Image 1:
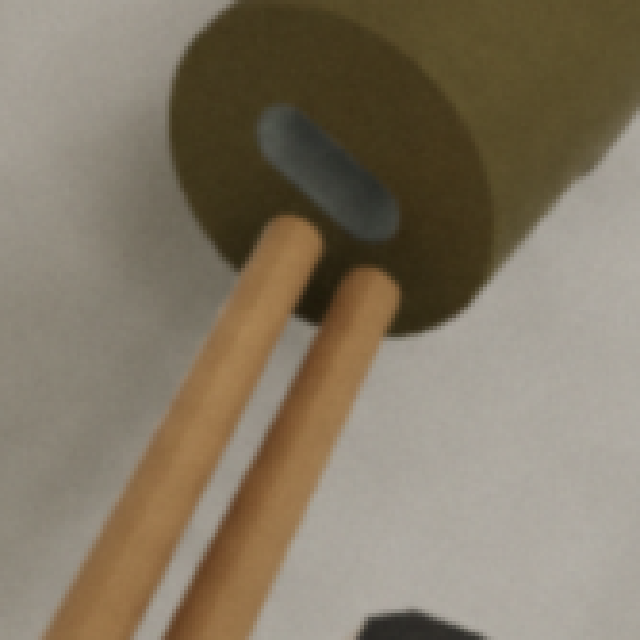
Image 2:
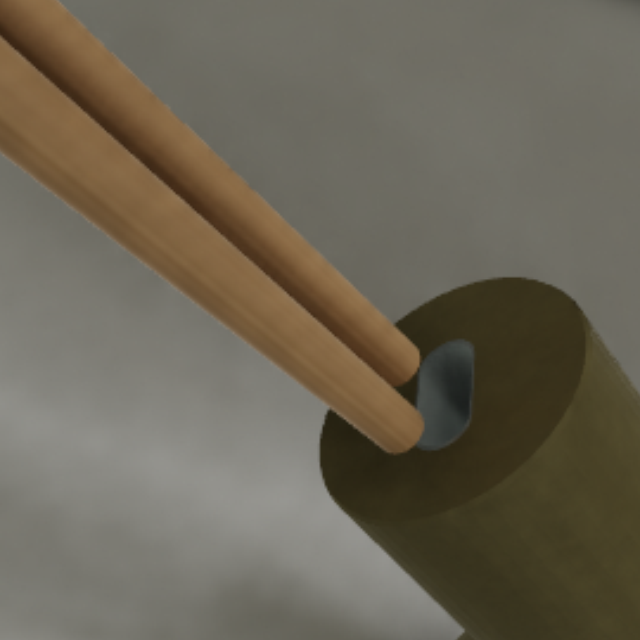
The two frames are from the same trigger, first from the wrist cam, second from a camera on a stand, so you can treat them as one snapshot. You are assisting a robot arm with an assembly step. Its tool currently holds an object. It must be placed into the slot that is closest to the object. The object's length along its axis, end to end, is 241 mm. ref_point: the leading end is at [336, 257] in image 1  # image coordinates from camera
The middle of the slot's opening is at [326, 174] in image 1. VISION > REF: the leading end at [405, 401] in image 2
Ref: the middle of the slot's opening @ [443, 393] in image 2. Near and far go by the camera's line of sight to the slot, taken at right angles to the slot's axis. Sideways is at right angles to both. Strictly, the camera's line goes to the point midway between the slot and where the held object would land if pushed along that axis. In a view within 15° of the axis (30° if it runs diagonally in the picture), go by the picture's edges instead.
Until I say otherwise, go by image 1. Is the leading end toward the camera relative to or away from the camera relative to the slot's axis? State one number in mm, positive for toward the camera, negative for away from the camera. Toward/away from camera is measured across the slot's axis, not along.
-0.4
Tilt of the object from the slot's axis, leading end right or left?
left
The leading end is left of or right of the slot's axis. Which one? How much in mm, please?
right, 5.2 mm
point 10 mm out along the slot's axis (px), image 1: [263, 238]
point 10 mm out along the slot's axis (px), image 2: [390, 330]
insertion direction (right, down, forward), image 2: [0.60, 0.58, 0.55]
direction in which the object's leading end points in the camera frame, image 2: [0.60, 0.42, 0.68]
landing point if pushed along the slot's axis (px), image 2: [434, 434]
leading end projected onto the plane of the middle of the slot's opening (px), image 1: [369, 222]
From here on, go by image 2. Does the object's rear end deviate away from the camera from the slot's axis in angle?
no
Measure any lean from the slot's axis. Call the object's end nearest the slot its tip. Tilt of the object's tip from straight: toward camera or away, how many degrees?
Away, 11°
